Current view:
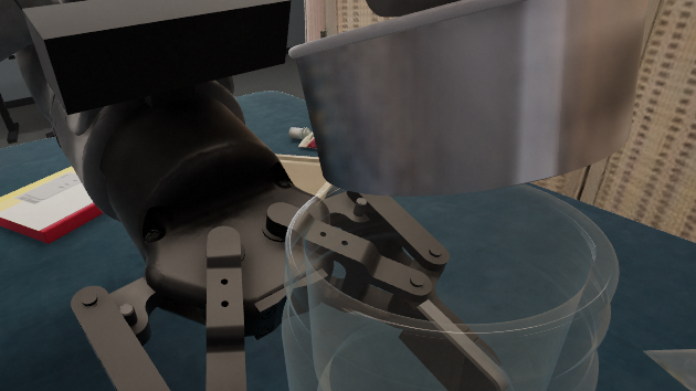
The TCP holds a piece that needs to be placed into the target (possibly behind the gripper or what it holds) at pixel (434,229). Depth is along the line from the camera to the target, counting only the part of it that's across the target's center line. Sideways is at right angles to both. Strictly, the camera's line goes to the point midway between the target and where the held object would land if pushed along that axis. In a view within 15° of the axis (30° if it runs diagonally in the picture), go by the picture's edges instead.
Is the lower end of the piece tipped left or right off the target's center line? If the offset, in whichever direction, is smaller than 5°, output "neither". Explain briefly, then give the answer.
Lower end at [455, 147]
20 mm back along its center line: [447, 23]
If it were straight, that would be at [470, 20]
The difference has a component of 23.5 px left
At about 7.0 px/mm, that's 23.5 / 7.0 = 3.4 mm
Its top leans asin(3.4 / 20) = 10° that way, so its lower end points right
Answer: right
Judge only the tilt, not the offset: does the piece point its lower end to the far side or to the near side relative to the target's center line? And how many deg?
6° to the near side
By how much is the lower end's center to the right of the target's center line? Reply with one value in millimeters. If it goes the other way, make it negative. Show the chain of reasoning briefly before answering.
Lower end at [455, 147], target at [434, 229]
Gap along the axis ≈ 18.3 mm
Pushed straight in, it lands at [444, 235]
Its miss has a component of 11.0 px right
Scale that way ≈ 5.3 px/mm
Offset = 11.0 / 5.3 = 2.1 mm
Answer: 2.1
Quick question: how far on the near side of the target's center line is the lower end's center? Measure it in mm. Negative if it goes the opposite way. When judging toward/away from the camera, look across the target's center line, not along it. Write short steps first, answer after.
Lower end at [455, 147], target at [434, 229]
Gap along the axis ≈ 18.3 mm
Pushed straight in, it lands at [444, 235]
Its miss has a component of 5.1 px to the near side
Scale that way ≈ 2.56 px/mm
Offset = 5.1 / 2.56 = 2.0 mm
Answer: 2.0
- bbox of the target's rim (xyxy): [304, 175, 594, 321]
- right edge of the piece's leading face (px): [623, 125]
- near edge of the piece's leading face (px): [449, 195]
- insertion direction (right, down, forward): [0.11, 0.84, 0.53]
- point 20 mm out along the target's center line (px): [444, 134]
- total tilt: 11°
